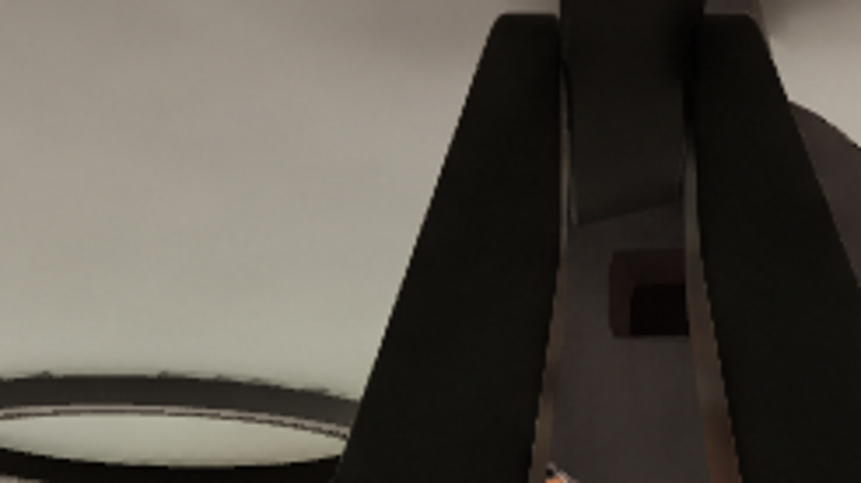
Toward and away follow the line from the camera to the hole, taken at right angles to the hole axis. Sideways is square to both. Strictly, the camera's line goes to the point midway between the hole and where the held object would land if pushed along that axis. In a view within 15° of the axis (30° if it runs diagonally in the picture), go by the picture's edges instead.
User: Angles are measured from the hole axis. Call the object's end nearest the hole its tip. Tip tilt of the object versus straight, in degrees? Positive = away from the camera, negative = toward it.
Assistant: +7°
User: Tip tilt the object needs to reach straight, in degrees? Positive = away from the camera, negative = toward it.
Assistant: -7°
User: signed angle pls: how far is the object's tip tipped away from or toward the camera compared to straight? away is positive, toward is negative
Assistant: +7°
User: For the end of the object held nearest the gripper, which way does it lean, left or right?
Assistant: right
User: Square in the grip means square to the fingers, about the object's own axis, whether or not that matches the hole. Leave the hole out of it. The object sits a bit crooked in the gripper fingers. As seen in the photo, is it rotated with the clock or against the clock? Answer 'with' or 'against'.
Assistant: against
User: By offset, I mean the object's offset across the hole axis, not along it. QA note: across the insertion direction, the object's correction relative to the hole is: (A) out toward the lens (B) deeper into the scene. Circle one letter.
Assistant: A
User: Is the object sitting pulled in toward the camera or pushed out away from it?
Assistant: Pushed out away from the camera, 7.4 mm.
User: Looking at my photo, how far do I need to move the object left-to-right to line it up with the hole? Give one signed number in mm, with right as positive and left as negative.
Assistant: +1.9 mm
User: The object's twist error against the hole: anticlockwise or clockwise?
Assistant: The twist error is anticlockwise.
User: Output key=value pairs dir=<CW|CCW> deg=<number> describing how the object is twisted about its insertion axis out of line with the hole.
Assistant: dir=CCW deg=15
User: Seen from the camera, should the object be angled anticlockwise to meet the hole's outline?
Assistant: No
